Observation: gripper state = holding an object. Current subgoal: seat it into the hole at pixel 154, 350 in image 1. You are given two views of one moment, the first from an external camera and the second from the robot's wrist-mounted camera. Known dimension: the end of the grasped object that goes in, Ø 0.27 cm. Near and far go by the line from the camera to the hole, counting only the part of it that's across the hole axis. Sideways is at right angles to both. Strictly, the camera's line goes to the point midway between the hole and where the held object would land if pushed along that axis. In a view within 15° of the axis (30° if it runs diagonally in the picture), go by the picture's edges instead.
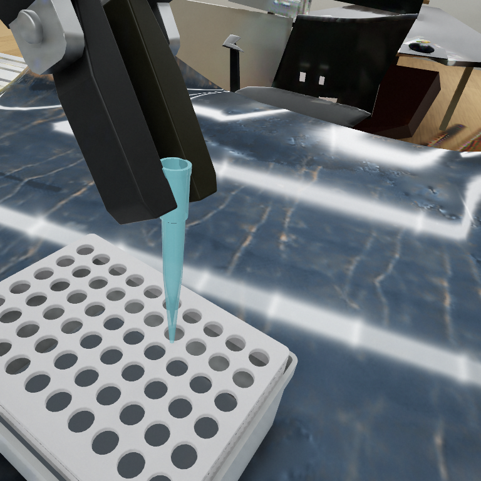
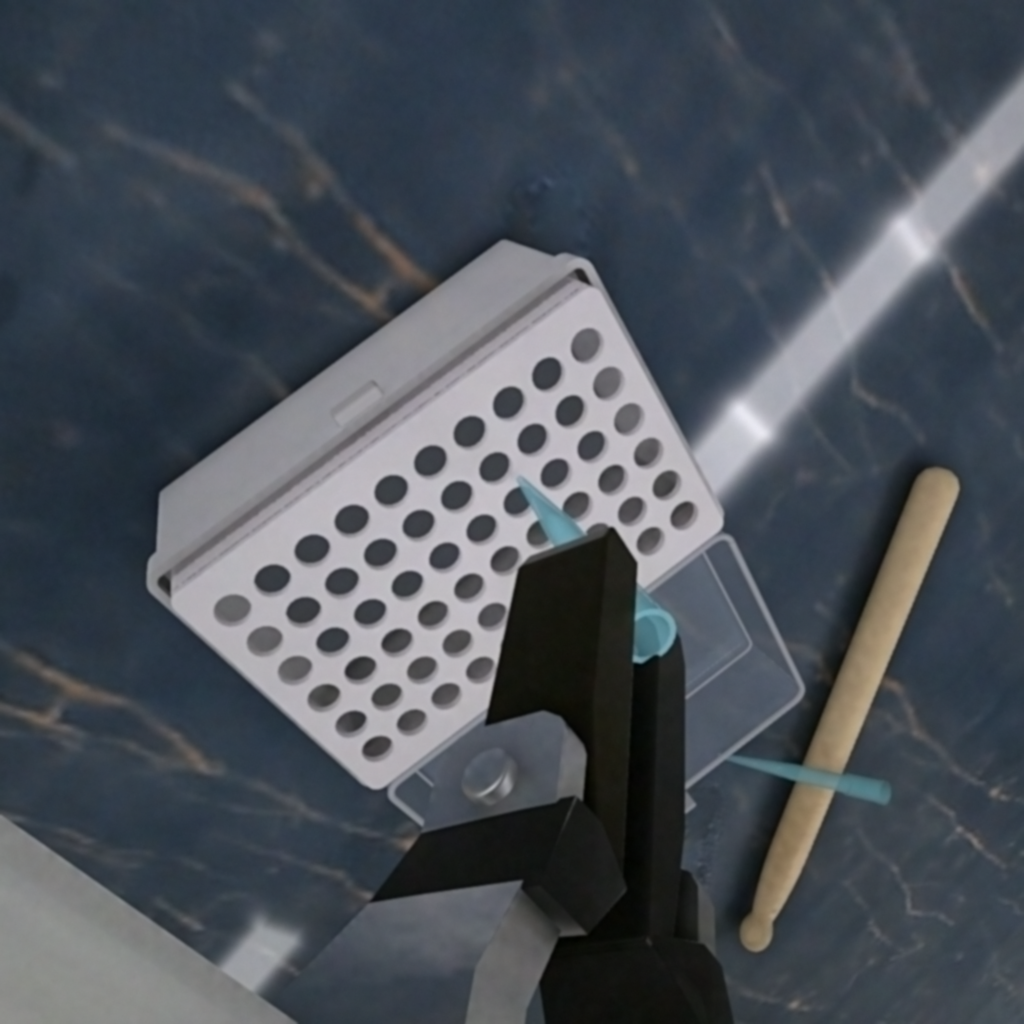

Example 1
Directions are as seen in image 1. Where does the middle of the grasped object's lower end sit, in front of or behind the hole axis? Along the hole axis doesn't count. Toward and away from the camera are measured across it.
Behind
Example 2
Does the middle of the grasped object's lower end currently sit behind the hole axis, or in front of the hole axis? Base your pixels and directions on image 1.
Behind
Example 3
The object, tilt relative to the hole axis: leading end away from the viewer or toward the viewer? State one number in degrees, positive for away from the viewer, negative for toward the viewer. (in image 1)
-3.9
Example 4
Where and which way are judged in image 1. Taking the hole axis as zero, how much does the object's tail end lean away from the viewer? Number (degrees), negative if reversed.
3.9
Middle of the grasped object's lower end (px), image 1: (171, 341)
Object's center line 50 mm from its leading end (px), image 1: (174, 225)
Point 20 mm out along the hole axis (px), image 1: (153, 313)
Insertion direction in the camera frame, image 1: [-0.11, 0.79, 0.60]
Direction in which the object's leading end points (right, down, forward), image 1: [-0.11, 0.83, 0.55]
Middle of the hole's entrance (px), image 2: (519, 502)
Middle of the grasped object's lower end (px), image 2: (519, 478)
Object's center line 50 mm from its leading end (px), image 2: (602, 578)
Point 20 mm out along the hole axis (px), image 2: (552, 539)
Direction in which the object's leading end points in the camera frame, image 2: [-0.28, -0.38, 0.88]
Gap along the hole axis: 1.5 mm
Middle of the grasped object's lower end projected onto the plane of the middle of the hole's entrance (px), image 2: (517, 476)
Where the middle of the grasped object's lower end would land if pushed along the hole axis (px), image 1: (171, 344)
